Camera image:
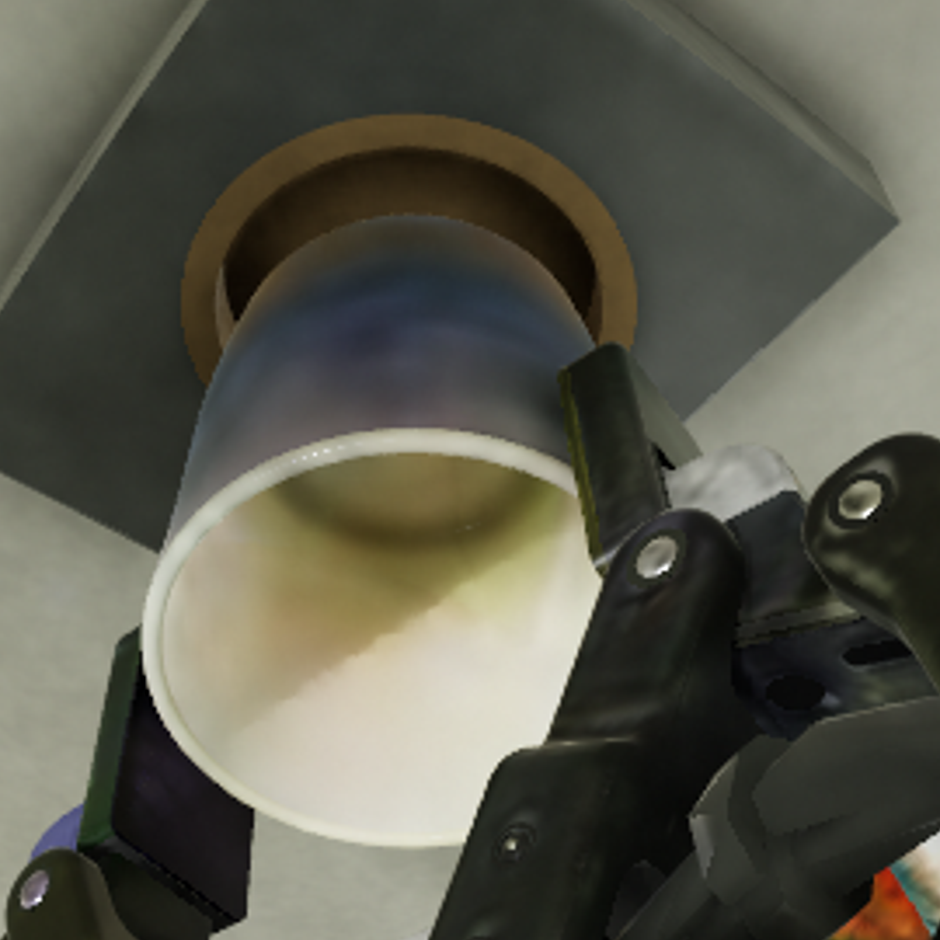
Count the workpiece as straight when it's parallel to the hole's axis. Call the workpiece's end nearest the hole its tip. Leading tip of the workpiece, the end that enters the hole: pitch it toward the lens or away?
Toward the lens

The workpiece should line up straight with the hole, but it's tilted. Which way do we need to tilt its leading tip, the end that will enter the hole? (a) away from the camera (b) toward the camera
b
